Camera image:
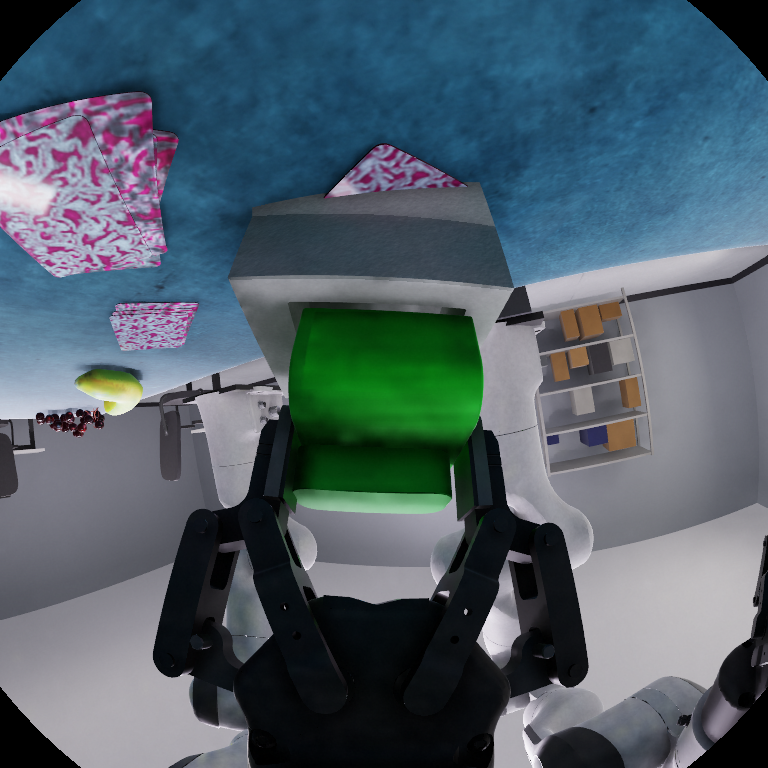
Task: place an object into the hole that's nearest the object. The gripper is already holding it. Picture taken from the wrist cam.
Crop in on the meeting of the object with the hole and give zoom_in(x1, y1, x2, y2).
zoom_in(170, 200, 550, 580)
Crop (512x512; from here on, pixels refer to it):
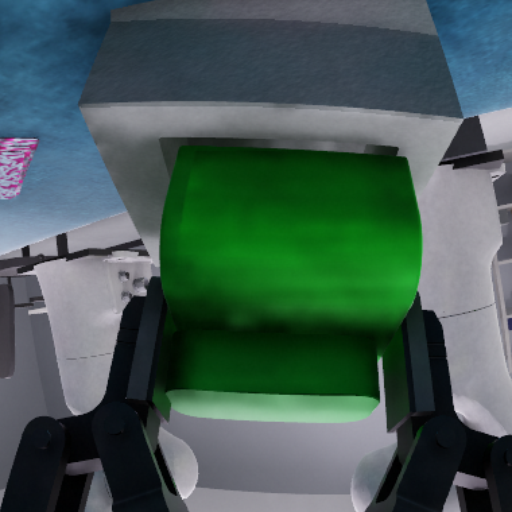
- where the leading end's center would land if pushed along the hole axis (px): [288, 203]
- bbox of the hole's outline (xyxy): [157, 137, 400, 250]
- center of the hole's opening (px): [275, 204]
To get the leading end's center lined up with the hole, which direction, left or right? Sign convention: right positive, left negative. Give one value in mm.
-4
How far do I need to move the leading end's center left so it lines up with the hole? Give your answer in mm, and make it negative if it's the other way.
4
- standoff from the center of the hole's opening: 7 mm
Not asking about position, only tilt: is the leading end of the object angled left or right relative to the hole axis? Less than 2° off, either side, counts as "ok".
ok
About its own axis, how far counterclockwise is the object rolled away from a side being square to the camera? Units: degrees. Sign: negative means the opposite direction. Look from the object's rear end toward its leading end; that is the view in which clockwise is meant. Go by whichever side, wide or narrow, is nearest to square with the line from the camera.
-2
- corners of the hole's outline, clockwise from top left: [157, 137], [400, 146], [354, 250], [189, 245]
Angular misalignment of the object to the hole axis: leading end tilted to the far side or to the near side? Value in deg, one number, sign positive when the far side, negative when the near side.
11
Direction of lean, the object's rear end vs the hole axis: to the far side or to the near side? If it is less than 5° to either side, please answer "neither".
near side
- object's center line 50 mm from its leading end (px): [285, 378]
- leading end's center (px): [288, 224]
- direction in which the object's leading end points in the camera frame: [0.02, -0.81, 0.59]
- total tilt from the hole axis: 11°
